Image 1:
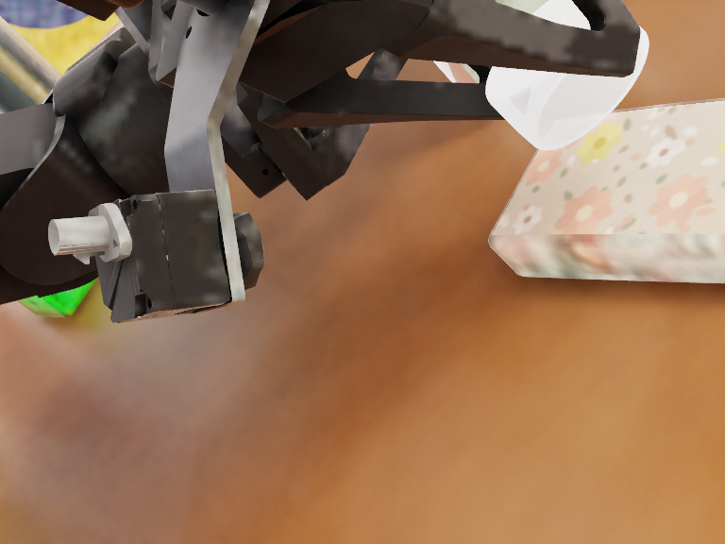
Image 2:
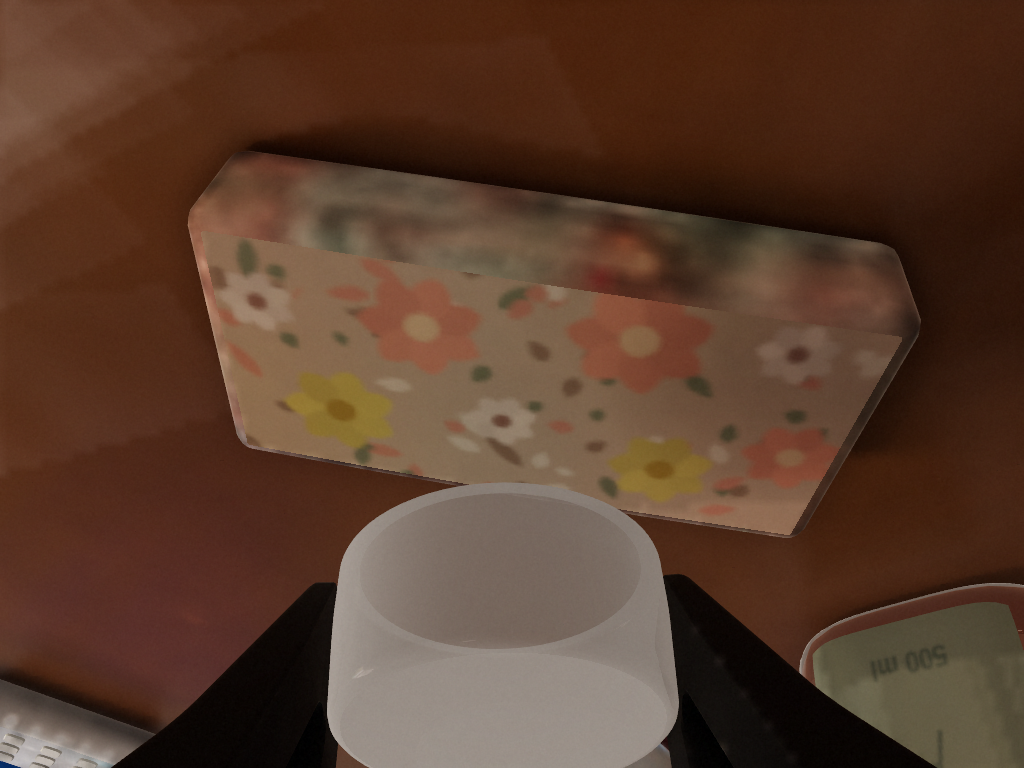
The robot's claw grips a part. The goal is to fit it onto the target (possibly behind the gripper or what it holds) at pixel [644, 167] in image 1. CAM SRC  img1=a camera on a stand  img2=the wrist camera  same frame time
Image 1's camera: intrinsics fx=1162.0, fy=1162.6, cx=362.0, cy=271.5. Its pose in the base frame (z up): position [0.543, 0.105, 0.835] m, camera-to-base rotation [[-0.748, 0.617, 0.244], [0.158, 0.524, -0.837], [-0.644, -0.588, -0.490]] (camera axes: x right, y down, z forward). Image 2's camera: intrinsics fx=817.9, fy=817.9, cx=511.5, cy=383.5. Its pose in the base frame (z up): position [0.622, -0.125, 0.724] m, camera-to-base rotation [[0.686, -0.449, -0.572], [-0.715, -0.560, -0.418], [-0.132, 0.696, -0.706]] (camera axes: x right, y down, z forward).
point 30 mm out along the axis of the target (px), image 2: [505, 558]
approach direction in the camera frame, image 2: [0.13, -0.70, 0.71]
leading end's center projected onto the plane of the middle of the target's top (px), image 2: [528, 413]
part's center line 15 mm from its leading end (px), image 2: [503, 684]
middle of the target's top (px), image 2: [530, 403]

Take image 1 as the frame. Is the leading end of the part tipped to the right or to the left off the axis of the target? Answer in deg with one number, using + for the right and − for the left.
7
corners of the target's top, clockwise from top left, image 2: [188, 223], [920, 328], [797, 543], [245, 457]

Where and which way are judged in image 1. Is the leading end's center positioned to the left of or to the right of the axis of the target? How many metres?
0.0020 m right

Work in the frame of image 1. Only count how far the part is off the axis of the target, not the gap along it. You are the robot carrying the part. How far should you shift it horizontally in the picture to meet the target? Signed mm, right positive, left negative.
-2.0 mm
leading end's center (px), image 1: [588, 89]
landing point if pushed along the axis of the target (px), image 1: [647, 161]

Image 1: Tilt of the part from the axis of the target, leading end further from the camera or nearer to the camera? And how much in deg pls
6° nearer

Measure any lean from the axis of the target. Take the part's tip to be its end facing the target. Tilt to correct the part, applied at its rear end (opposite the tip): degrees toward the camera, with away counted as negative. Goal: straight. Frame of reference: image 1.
6°
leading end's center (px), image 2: [500, 580]
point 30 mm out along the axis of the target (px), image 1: [588, 100]

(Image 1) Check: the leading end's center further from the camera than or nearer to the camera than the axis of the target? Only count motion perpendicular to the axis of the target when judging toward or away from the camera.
further

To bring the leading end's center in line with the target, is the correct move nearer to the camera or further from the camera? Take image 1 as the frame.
nearer
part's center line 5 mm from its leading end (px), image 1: [576, 78]

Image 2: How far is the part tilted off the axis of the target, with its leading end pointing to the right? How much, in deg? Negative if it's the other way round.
-9

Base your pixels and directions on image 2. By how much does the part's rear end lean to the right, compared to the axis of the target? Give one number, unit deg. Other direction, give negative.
9
